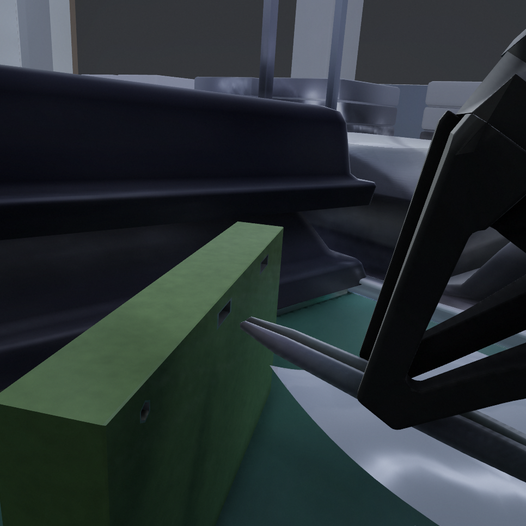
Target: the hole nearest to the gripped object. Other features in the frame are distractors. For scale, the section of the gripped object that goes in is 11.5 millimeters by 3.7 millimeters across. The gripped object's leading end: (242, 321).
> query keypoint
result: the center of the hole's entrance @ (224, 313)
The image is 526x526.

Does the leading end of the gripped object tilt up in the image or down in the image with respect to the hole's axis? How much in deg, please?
Up, 16 degrees
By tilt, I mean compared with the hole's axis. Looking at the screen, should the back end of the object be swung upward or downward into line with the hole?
upward
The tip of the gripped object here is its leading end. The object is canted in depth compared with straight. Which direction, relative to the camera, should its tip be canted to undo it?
Away from the camera
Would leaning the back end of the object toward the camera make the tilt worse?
No
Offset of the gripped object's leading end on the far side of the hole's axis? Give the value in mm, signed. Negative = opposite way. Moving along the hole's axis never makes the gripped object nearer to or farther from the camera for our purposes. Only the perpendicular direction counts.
-4
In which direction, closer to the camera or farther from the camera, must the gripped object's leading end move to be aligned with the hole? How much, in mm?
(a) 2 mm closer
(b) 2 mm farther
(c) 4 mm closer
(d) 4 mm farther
d
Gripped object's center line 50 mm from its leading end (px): (392, 393)
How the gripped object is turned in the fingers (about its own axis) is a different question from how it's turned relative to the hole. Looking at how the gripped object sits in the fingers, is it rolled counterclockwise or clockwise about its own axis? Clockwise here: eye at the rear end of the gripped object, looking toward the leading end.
Clockwise
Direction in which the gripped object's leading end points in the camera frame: [-0.90, -0.41, 0.15]
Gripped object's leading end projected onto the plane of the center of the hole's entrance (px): (220, 317)
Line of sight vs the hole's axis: 75 degrees
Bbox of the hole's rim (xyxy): [218, 299, 230, 326]
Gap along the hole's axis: 7 mm
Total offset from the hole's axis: 4 mm
